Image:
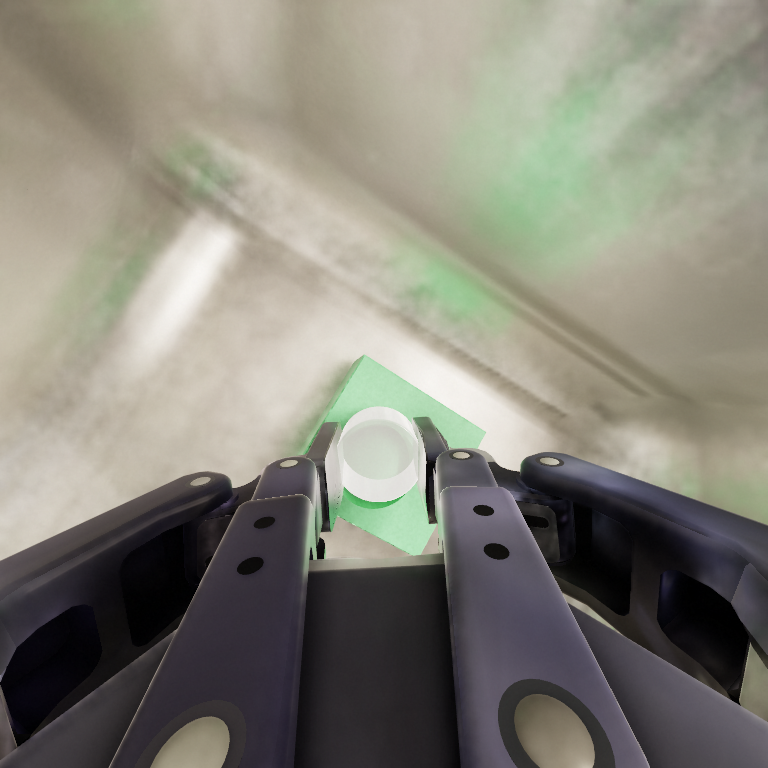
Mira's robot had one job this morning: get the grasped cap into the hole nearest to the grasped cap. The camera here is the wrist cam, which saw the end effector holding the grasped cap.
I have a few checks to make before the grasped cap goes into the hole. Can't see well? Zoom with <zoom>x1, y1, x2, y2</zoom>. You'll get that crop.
<zoom>290, 320, 540, 570</zoom>
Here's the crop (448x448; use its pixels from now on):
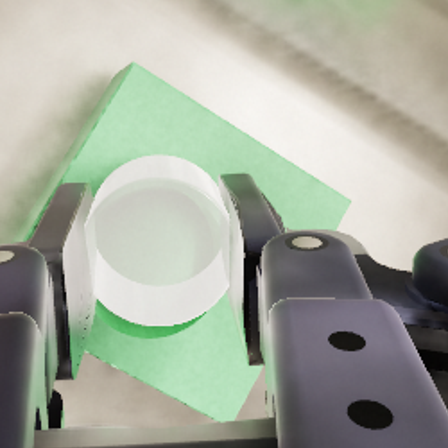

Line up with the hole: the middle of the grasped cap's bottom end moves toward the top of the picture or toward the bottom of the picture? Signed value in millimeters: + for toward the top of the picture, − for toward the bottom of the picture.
-9.8

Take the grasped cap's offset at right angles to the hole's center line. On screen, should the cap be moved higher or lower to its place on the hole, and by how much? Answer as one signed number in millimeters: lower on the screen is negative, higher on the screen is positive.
-9.8 mm

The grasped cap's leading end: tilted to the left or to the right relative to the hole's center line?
Right

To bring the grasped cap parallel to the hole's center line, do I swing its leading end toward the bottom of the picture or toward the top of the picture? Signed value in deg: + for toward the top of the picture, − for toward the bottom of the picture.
-11

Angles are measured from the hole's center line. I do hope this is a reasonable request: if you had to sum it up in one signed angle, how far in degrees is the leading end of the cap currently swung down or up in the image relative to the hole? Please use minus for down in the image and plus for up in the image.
+11°

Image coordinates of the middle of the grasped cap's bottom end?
[159, 221]

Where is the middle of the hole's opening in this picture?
[155, 262]

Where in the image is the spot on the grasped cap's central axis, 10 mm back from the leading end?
[159, 239]

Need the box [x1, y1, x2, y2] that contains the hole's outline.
[79, 187, 226, 338]

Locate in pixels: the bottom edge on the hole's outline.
[155, 338]

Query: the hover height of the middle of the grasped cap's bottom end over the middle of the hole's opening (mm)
4.9 mm

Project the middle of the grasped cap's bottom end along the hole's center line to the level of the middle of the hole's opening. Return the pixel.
[154, 218]

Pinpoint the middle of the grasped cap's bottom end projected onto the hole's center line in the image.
[159, 267]

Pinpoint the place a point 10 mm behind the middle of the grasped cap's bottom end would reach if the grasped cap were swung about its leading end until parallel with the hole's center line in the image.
[169, 229]
